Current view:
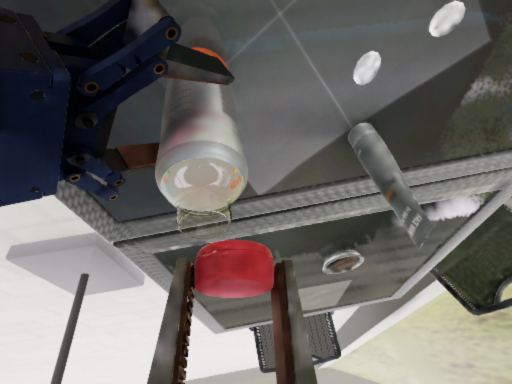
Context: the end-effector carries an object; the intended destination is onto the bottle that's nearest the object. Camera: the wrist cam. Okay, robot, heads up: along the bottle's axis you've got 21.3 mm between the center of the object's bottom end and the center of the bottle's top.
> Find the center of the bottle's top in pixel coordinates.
[204, 225]
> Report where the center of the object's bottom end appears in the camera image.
[235, 253]
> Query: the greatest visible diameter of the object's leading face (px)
73
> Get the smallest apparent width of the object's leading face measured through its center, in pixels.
27
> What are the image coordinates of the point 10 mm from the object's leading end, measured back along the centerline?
[234, 273]
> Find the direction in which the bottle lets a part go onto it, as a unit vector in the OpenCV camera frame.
[-0.15, -0.77, 0.63]
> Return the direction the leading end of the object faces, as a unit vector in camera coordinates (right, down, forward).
[-0.03, -0.82, 0.57]
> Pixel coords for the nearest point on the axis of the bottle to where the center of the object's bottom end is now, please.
[206, 260]
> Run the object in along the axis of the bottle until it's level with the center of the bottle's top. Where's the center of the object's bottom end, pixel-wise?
[231, 219]
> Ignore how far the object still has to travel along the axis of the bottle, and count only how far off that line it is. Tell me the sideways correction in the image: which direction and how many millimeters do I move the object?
Left, 15.0 mm
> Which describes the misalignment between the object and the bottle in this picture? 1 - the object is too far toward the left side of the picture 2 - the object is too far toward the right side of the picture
2
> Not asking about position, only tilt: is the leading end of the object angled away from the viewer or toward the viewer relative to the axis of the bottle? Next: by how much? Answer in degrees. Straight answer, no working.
5.3° toward
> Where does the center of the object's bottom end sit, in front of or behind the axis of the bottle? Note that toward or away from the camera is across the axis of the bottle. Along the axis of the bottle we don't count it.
In front
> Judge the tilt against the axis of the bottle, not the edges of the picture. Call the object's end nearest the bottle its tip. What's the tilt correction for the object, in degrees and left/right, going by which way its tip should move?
6.6° left
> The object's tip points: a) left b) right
b
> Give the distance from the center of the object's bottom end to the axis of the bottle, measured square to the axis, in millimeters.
15.5
